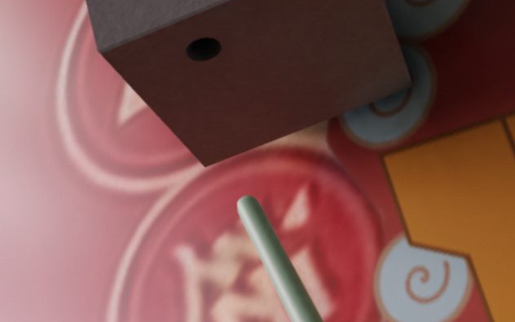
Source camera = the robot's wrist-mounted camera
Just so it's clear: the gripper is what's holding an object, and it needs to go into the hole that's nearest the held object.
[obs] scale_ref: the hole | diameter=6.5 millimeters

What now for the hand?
Swing the object's rear end 9° to the left and 16° further from the camera, pivoting on its leading end. Move the object 3.5 mm further from the camera. Then push it straight in.
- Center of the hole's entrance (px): (203, 49)
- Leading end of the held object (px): (244, 200)
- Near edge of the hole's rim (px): (200, 38)
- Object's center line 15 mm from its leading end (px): (277, 262)
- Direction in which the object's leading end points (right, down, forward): [-0.42, -0.73, 0.54]
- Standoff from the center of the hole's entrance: 33.8 mm
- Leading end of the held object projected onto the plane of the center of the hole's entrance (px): (199, 37)
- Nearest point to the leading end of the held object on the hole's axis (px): (248, 209)
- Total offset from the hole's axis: 3.5 mm
